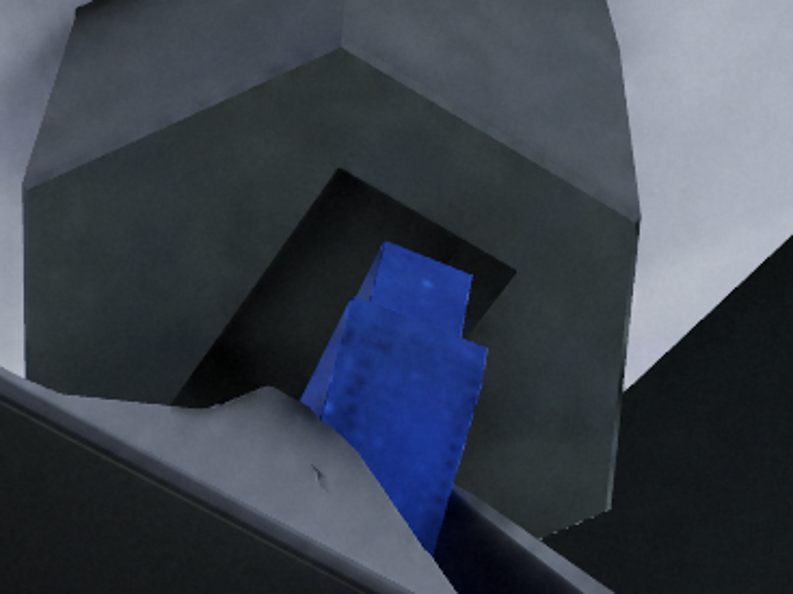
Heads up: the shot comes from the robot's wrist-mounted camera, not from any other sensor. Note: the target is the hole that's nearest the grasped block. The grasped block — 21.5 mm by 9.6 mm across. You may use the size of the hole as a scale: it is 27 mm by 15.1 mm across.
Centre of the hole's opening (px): (326, 356)
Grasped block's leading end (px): (378, 353)
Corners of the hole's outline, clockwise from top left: (339, 166), (518, 270), (316, 533), (141, 440)
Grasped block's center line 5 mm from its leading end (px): (368, 399)
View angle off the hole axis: 31 deg
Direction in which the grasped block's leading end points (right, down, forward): [0.07, -0.56, 0.82]

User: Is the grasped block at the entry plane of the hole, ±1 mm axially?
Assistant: No
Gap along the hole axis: 6 mm
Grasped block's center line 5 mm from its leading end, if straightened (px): (376, 391)
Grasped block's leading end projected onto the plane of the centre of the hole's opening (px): (380, 311)

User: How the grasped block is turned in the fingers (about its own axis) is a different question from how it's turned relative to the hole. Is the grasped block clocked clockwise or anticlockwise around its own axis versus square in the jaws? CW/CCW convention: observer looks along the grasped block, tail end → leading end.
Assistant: Anticlockwise

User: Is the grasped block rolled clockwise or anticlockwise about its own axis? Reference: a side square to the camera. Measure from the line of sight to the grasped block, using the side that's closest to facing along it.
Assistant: Clockwise

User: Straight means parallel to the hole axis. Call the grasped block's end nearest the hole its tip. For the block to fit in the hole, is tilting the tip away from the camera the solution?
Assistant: Yes

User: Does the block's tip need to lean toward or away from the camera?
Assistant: It needs to lean away from the camera.

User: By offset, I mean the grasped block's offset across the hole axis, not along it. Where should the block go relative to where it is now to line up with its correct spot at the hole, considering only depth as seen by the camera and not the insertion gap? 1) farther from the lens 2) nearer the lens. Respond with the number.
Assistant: 1

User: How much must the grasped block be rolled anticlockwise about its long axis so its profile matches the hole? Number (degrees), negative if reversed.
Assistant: -10

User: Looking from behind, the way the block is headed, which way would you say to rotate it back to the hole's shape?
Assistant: Clockwise.

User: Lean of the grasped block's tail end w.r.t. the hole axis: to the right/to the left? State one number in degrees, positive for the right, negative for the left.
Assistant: -5

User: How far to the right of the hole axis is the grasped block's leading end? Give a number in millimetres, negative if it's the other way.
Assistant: 4
